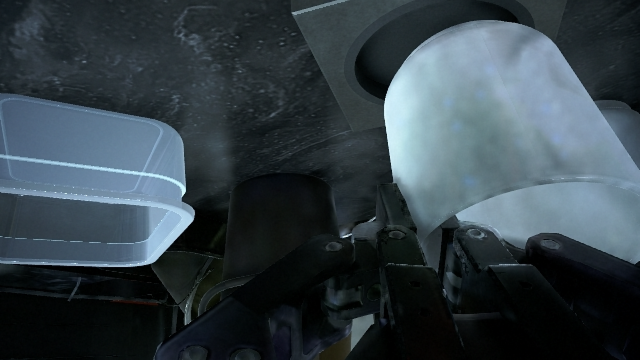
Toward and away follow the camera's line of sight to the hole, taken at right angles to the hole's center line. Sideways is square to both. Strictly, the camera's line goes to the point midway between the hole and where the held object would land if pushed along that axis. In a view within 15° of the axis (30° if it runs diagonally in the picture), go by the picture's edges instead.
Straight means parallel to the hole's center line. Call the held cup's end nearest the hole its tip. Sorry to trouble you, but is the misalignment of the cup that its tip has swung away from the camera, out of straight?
Yes
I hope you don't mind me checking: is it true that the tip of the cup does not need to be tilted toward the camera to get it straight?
No
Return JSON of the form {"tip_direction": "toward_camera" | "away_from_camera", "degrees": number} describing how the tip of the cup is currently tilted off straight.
{"tip_direction": "away_from_camera", "degrees": 19}
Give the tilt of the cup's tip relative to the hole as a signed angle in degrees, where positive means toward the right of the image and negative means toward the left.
-4°
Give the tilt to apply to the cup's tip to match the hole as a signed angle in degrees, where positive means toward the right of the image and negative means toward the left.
+4°
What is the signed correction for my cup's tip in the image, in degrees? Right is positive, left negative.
4°
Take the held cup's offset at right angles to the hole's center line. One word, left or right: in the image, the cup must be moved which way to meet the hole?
left
